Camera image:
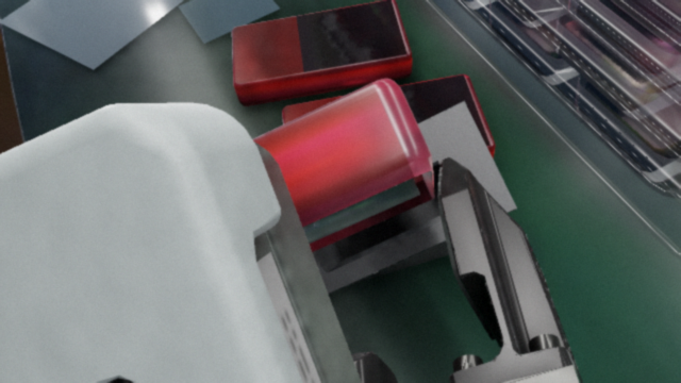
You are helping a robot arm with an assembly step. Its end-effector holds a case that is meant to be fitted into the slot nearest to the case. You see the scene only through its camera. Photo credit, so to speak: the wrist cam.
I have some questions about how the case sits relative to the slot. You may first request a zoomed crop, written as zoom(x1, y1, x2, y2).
zoom(170, 10, 510, 350)
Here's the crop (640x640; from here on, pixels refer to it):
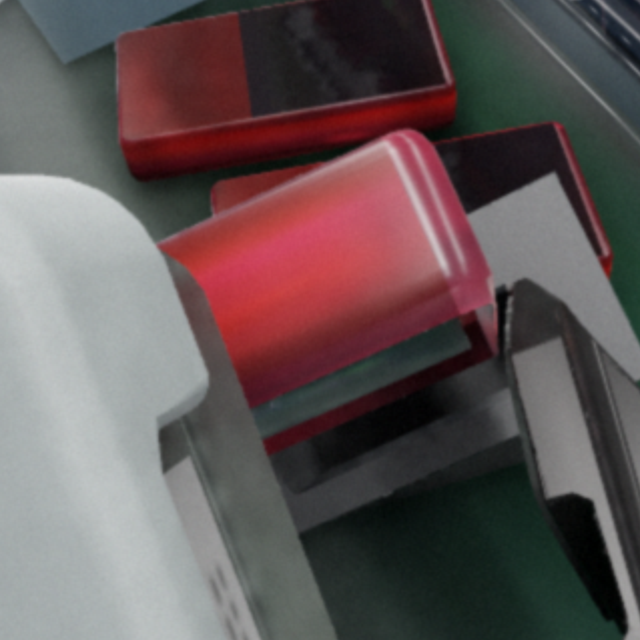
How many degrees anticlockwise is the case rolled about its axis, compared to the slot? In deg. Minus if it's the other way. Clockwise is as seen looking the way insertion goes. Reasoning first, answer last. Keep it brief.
Across its leading end, its midline runs from [329, 326] to [367, 412]
Matched to the slot, that would run from [328, 326] to [368, 412]
So it's rolled about 1° clockwise
Answer: -1
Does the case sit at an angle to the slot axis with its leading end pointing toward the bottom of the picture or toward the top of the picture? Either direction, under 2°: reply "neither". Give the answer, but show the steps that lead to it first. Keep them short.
Leading end at [348, 369]
50 mm back along its center line: [304, 358]
If it were straight, that would be at [299, 383]
The difference has a component of 25.1 px toward the top of the picture
At about 6.34 px/mm, that's 25.1 / 6.34 = 4.0 mm
Its rear end leans asin(4.0 / 50) = 5° that way, so its leading end points toward the bottom of the picture
Answer: Down
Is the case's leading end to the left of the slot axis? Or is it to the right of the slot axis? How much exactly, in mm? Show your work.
Leading end at [348, 369], slot at [399, 391]
Gap along the axis ≈ 4.6 mm
Pushed straight in, it lands at [352, 368]
Its miss has a component of 47.6 px to the left
Scale that way ≈ 4.81 px/mm
Offset = 47.6 / 4.81 = 9.9 mm
Answer: 9.9 mm left
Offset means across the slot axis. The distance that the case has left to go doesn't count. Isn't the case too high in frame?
Yes
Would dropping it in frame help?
Yes
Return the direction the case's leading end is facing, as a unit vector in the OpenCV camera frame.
[0.17, 0.06, 0.98]
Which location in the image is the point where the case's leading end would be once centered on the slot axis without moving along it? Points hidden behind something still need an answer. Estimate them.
[397, 392]
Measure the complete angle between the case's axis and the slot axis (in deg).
5
